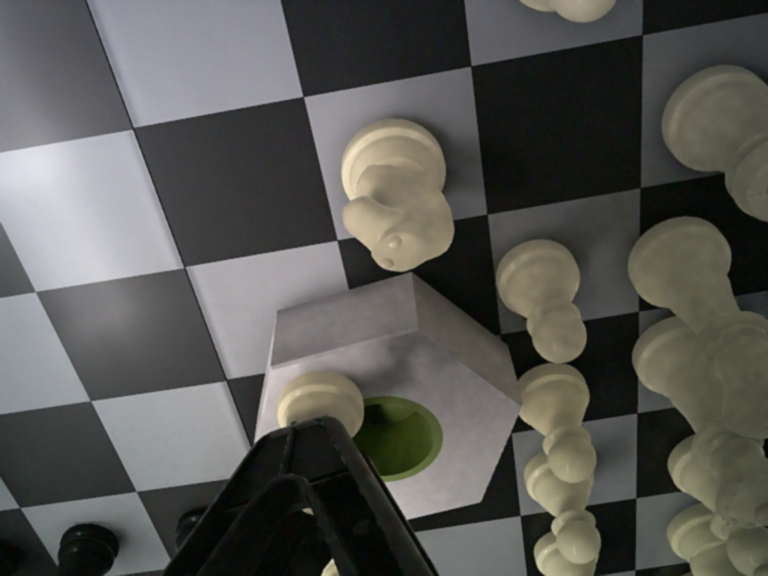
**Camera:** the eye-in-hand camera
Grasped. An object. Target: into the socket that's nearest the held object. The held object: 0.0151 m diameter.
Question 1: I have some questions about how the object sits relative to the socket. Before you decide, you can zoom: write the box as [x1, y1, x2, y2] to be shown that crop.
[90, 130, 500, 540]
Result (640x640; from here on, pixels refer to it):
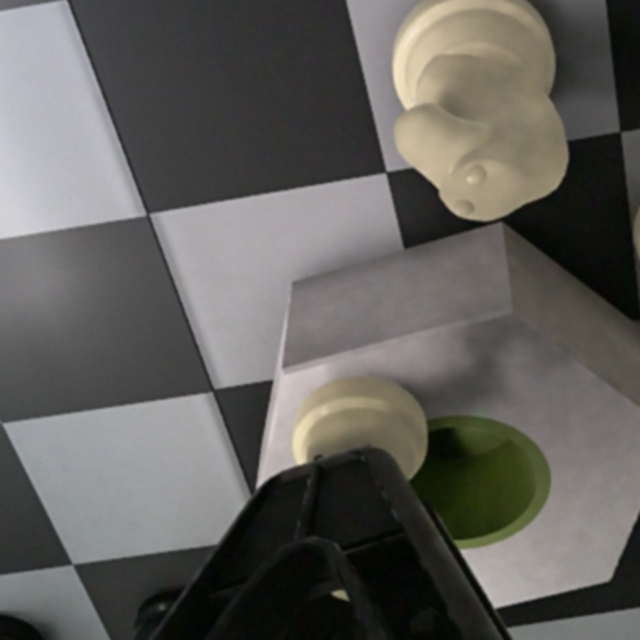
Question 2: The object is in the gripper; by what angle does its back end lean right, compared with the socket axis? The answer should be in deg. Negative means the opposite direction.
-0.1
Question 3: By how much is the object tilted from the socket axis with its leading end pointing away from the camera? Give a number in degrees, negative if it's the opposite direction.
+0.3
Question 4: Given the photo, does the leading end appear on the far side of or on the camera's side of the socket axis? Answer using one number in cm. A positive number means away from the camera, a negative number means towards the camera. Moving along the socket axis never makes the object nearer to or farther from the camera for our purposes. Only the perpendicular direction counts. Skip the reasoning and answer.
-0.98
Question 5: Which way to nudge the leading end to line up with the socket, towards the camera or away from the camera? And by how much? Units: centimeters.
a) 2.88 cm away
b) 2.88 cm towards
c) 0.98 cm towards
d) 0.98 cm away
d
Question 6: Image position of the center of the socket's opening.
(458, 485)
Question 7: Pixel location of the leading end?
(360, 425)
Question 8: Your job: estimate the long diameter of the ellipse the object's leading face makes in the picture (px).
132
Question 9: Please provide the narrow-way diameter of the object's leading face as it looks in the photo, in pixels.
99
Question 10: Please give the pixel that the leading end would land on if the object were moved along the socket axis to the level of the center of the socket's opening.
(360, 425)
